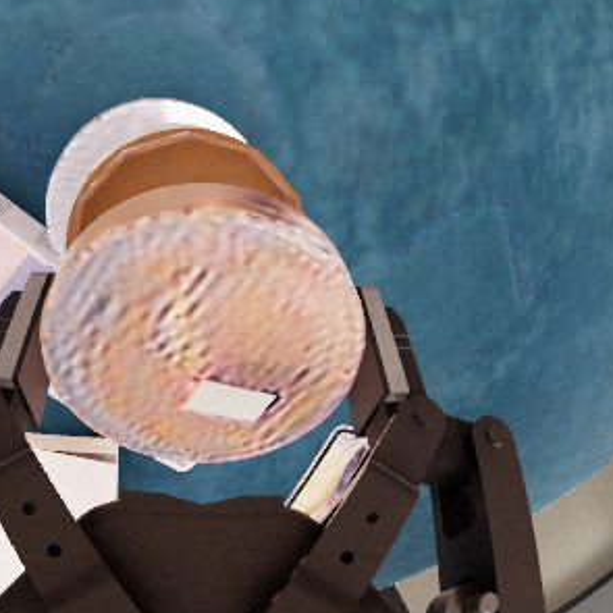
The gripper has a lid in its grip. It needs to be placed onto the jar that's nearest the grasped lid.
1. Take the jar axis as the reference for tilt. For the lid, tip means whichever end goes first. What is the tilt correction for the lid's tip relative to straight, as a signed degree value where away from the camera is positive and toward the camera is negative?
+8°

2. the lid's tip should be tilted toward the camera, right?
no

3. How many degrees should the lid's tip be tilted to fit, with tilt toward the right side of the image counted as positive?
-11°

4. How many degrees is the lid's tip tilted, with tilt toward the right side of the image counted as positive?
11°

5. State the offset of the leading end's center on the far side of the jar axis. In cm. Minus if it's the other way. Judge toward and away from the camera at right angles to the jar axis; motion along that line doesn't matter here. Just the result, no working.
1.2

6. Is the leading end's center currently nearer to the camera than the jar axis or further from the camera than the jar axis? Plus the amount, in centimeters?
further, 1.2 cm
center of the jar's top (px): (191, 261)
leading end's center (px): (202, 328)
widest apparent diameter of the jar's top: 246 px
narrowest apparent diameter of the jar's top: 230 px
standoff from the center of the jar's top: 2.1 cm
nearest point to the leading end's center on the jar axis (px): (201, 285)
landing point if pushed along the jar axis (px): (192, 299)
